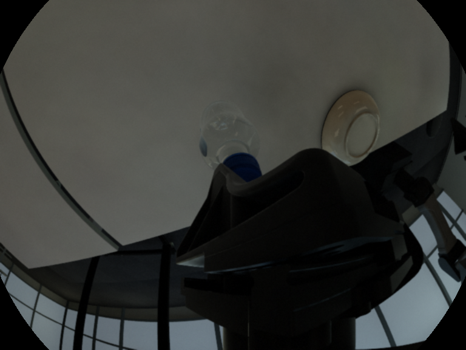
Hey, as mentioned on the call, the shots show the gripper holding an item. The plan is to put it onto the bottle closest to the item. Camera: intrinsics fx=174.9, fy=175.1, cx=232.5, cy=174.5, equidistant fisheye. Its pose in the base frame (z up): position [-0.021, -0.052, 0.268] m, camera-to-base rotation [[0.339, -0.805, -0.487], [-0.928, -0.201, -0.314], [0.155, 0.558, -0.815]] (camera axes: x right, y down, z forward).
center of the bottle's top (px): [236, 165]
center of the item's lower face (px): [239, 168]
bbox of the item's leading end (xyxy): [220, 152, 258, 182]
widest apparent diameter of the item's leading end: 38 px
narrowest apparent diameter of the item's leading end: 30 px
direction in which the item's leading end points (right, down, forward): [-0.11, -0.64, 0.76]
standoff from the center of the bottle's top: 1.7 mm
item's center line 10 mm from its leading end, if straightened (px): [242, 175]
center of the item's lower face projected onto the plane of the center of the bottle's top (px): [239, 167]
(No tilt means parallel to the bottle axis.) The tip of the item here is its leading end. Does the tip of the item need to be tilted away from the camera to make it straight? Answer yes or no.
yes
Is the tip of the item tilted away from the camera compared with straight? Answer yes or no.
no
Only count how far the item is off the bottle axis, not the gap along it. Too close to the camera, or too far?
Too far.
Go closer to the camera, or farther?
Closer.
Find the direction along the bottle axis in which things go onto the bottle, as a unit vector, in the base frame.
[0.00, 0.00, -1.00]
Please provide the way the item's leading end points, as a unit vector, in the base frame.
[0.10, -0.01, -0.99]
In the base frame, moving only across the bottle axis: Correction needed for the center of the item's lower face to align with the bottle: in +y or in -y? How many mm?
+y, 3.2 mm
